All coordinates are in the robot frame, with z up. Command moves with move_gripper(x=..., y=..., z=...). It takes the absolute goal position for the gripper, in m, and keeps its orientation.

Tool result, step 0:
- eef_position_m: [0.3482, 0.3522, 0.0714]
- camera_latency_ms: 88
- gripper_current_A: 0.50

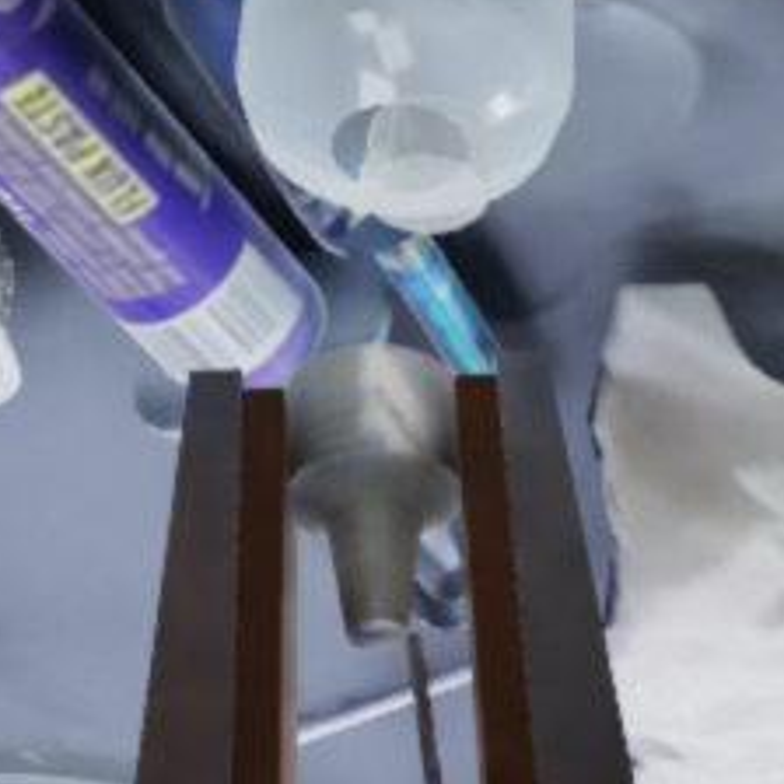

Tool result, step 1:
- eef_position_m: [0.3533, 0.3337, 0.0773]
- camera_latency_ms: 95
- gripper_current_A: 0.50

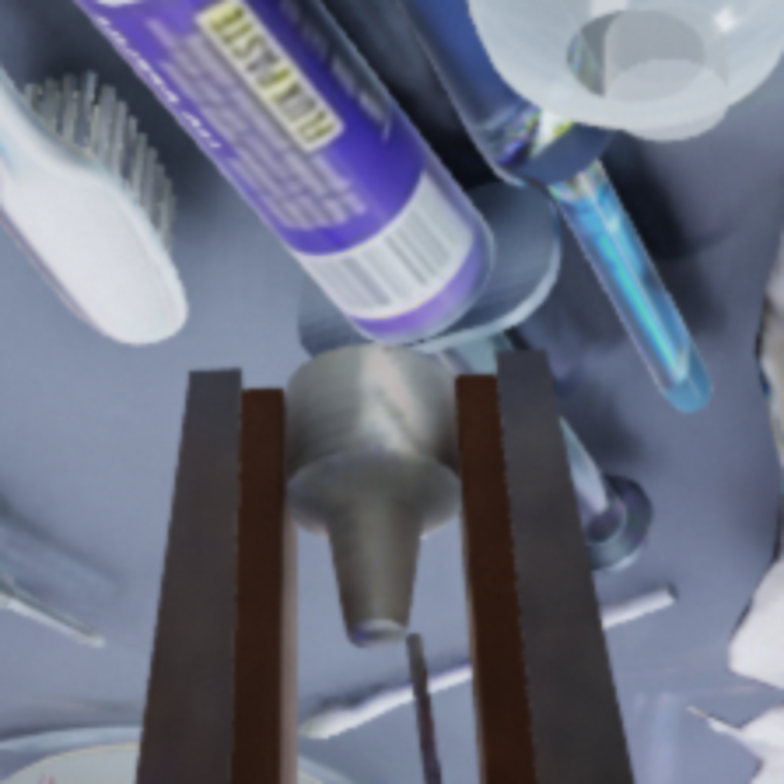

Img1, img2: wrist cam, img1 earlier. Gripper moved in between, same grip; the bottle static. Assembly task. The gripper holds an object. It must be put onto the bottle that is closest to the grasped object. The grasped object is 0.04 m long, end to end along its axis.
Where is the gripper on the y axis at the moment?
0.3337 m

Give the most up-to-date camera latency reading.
95 ms
